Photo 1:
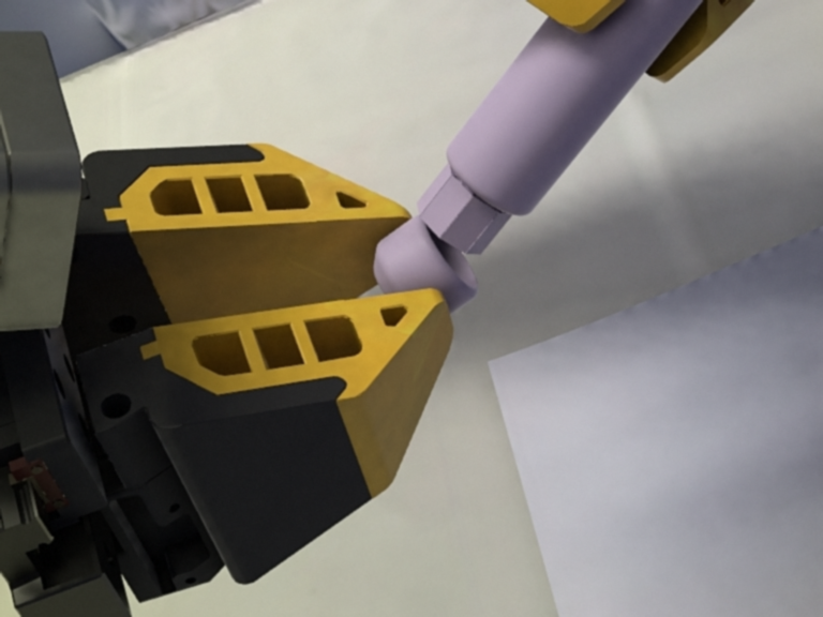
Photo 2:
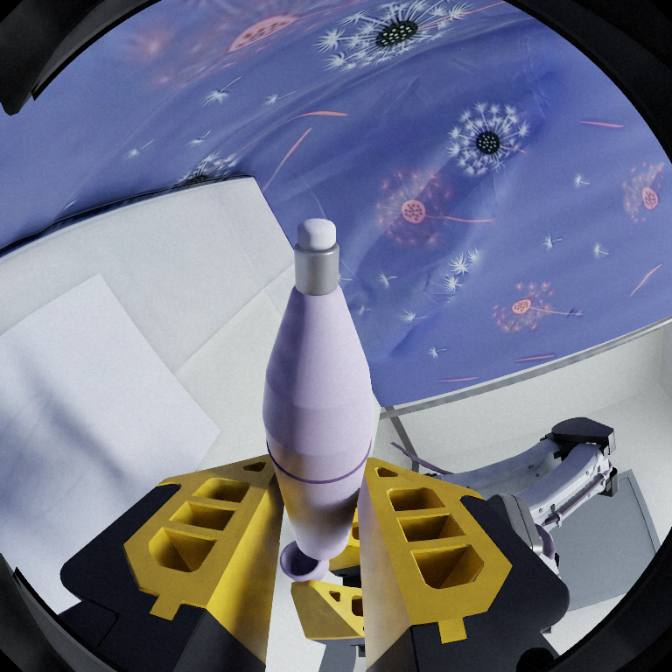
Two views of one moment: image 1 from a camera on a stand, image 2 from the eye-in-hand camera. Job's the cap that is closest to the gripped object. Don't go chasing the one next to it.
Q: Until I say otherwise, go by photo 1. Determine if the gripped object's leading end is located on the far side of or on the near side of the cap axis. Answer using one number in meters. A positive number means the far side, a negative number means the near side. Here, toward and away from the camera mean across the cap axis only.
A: -0.0119

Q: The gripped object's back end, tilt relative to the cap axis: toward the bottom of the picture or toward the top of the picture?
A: up

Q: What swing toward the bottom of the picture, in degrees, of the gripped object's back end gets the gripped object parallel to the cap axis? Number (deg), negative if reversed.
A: 15

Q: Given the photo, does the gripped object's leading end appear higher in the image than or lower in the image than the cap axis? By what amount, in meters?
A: 0.0044 m higher

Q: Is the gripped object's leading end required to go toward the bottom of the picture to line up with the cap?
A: yes

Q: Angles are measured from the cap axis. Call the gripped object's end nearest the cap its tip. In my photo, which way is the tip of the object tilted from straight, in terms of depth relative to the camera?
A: Away from the camera

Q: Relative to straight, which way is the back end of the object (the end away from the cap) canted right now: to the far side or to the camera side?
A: Camera side

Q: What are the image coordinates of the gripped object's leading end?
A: [448, 228]

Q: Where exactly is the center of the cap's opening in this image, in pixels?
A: [450, 252]

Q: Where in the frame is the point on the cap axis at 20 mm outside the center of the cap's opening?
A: [527, 199]

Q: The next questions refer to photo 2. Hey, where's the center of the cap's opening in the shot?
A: [300, 558]

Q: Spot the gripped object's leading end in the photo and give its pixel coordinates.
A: [322, 544]

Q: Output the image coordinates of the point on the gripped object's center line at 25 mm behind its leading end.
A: [321, 528]

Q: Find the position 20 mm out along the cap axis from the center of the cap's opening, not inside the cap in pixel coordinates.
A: [284, 542]

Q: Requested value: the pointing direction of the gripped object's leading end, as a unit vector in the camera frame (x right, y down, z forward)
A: [-0.03, 0.79, 0.61]

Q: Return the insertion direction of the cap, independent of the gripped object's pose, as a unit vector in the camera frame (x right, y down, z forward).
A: [0.24, 0.83, 0.50]

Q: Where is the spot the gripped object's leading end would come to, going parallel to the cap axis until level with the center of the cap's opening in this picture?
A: [325, 548]

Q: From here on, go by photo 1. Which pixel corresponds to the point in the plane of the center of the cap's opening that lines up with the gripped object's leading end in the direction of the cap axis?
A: [428, 242]

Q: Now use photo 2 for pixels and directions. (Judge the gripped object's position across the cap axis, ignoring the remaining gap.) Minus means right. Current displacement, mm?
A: -11.9 mm

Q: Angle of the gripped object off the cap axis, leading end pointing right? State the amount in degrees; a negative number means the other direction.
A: -16
